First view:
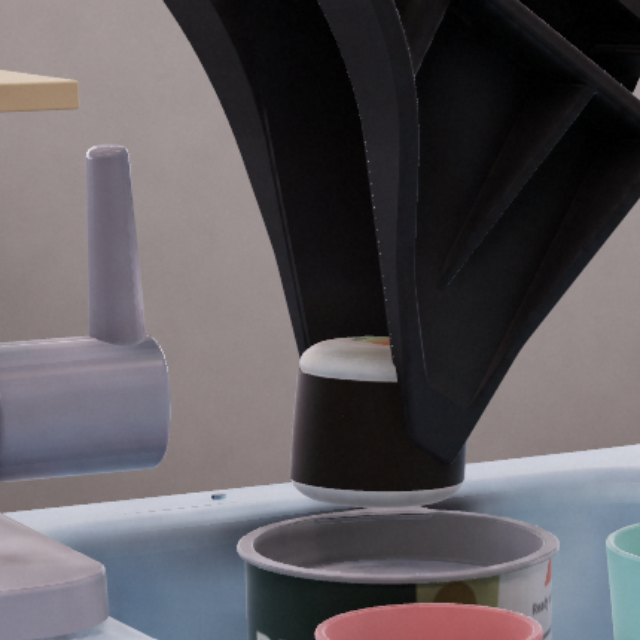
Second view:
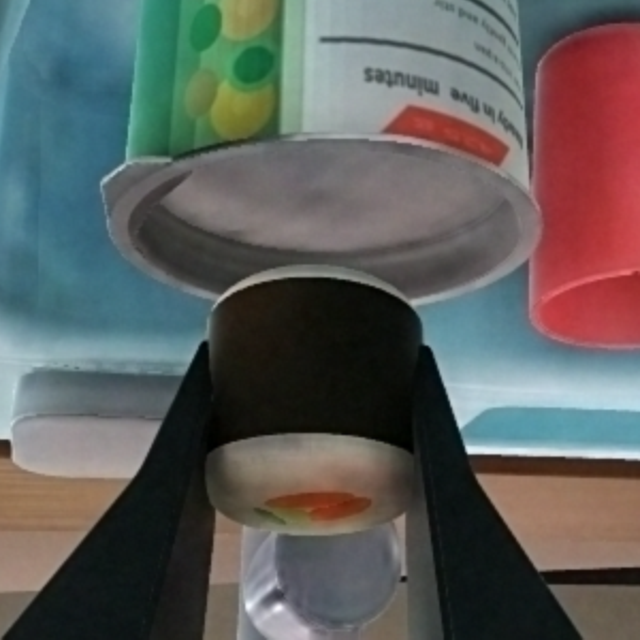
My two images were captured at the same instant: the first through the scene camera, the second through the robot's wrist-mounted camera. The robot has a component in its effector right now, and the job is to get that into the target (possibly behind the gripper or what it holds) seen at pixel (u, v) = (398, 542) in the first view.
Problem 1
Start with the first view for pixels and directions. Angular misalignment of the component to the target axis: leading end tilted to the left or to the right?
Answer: Left
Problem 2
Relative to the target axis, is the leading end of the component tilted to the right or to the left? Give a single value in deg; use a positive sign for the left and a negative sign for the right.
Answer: 3
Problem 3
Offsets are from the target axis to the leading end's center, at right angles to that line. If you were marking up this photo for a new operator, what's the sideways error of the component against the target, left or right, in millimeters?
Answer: Left, 4.6 mm
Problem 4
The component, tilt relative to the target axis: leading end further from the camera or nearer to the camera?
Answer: Nearer
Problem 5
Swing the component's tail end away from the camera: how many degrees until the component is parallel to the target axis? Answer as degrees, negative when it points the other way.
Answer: -3
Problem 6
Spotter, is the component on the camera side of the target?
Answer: Yes
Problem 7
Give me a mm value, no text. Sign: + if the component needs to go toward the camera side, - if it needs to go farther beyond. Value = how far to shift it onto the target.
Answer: -1.3
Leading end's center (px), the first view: (375, 501)
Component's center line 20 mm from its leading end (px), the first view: (380, 404)
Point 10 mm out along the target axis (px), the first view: (397, 495)
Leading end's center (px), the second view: (316, 303)
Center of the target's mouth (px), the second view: (328, 238)
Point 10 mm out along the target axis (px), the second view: (327, 298)
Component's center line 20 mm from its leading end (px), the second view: (314, 427)
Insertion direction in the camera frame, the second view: [-0.02, -0.88, 0.48]
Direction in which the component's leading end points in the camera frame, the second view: [-0.03, -0.84, 0.54]
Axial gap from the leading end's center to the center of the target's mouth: 9.0 mm
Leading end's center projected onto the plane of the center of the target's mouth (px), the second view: (317, 249)
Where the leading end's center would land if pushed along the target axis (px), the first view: (376, 544)
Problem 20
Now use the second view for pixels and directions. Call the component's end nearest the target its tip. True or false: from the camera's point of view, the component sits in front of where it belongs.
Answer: False
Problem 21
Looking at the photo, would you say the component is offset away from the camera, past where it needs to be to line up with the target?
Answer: Yes
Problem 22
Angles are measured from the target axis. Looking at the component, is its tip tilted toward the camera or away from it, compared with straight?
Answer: away
